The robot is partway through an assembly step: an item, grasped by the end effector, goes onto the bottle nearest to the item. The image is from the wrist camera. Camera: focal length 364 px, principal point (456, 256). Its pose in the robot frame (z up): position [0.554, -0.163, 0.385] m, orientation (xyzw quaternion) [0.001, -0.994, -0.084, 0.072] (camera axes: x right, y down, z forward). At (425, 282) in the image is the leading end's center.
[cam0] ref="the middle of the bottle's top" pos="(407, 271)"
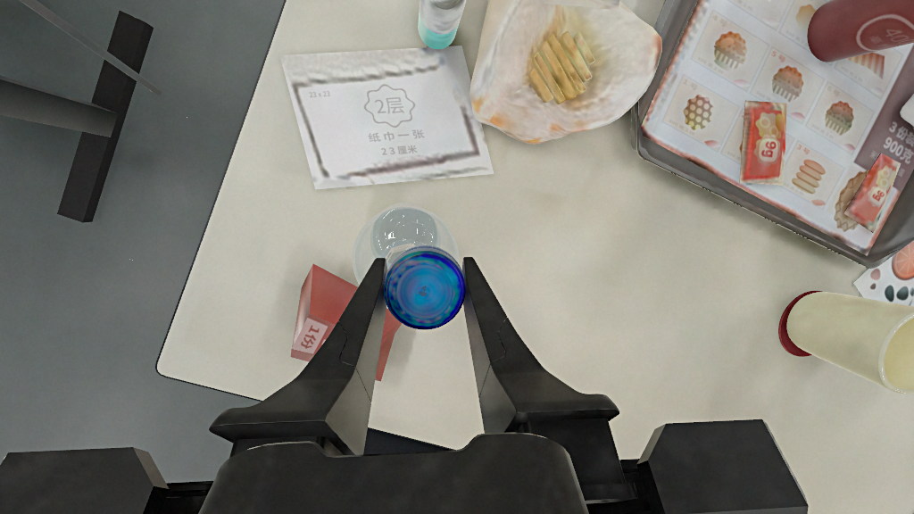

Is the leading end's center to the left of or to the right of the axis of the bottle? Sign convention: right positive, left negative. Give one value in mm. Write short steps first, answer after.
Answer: Leading end at (425, 282), bottle at (407, 271)
Gap along the axis ≈ 37.4 mm
Pushed straight on, it lands at (421, 265)
Its miss has a component of 13.7 px right
Scale that way ≈ 1.92 px/mm
Offset = 13.7 / 1.92 = 7.1 mm
Final answer: +7.1

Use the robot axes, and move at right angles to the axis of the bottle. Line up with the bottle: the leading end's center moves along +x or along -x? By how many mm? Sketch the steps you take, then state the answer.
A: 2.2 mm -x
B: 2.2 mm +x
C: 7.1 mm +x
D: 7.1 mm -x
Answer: Move right ≈ -7.1 mm, along [-1.00, -0.01, 0.00]
Move toward the bottom of the picture ≈ 3.1 mm, along [-0.01, 1.00, 0.00]
x: -7.1 × -1.0 + 3.1 × -0.01 = 7.1 mm
Final answer: C

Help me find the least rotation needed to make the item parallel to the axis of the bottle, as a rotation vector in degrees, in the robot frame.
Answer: [0, -4, 0]

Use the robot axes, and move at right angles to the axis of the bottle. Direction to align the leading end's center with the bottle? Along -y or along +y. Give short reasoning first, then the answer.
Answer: Move right ≈ -7.1 mm, along [-1.00, -0.01, 0.00]
Move toward the bottom of the picture ≈ 3.1 mm, along [-0.01, 1.00, 0.00]
y: -7.1 × -0.01 + 3.1 × 1.0 = 3.2 mm
Final answer: +y

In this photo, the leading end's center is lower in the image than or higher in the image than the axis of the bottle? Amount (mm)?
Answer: higher, 3.1 mm

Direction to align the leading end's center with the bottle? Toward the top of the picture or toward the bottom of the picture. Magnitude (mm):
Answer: down, 3.1 mm

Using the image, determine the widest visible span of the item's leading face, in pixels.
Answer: 76 px

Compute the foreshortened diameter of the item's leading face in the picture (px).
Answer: 73 px

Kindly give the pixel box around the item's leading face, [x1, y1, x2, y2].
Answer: [386, 244, 463, 318]

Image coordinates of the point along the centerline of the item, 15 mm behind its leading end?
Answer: (425, 291)

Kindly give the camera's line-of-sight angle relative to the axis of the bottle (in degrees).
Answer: 12°

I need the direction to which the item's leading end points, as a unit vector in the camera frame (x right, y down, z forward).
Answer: [-0.08, -0.17, 0.98]

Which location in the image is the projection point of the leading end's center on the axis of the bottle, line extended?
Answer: (408, 290)

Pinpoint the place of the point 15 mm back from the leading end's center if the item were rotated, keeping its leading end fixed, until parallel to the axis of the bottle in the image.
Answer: (427, 291)
